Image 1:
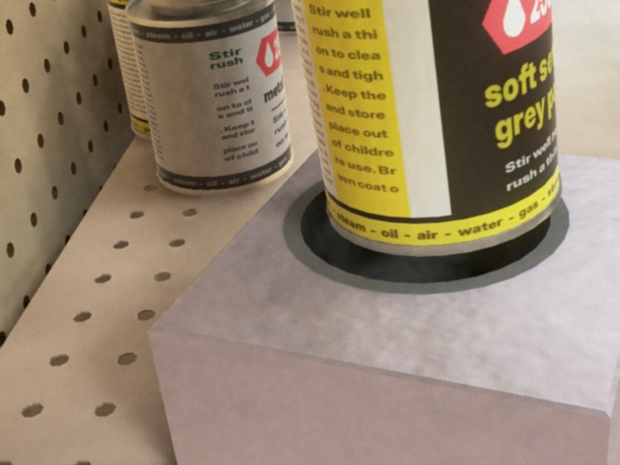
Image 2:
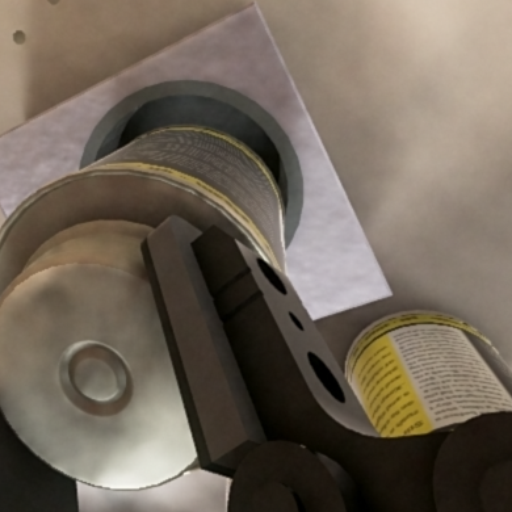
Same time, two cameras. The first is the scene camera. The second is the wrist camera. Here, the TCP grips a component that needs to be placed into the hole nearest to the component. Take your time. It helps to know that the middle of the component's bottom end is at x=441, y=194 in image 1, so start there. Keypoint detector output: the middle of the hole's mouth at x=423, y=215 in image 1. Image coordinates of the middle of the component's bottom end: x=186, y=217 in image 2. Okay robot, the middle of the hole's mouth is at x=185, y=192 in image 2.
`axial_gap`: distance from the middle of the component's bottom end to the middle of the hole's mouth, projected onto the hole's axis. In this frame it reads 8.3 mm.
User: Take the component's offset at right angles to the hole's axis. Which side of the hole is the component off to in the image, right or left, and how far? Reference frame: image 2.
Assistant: Right, 3.3 mm

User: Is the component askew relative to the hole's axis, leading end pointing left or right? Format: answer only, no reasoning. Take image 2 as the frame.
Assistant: Right

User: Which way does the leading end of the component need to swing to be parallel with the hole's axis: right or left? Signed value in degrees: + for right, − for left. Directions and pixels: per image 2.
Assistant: -4

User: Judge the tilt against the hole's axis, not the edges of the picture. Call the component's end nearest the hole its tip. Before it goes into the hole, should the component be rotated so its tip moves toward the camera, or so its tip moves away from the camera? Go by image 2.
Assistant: It should be rotated so its tip moves toward the camera.

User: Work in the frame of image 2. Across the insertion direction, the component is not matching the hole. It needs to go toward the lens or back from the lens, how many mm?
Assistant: Toward the lens, 5.5 mm.
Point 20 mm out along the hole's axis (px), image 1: x=420, y=153
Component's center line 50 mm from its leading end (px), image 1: x=422, y=23
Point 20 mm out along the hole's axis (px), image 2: x=178, y=210
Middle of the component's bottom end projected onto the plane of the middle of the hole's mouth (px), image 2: x=189, y=209
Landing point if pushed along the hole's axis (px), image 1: x=442, y=220

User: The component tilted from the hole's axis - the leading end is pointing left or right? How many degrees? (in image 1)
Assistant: Right, 4 degrees

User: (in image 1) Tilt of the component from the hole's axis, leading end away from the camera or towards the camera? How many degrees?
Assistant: 0 degrees

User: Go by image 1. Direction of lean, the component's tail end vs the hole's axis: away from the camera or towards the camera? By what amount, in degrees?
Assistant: 0 degrees

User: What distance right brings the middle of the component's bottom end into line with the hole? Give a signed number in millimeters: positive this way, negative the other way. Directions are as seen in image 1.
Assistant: -5.5
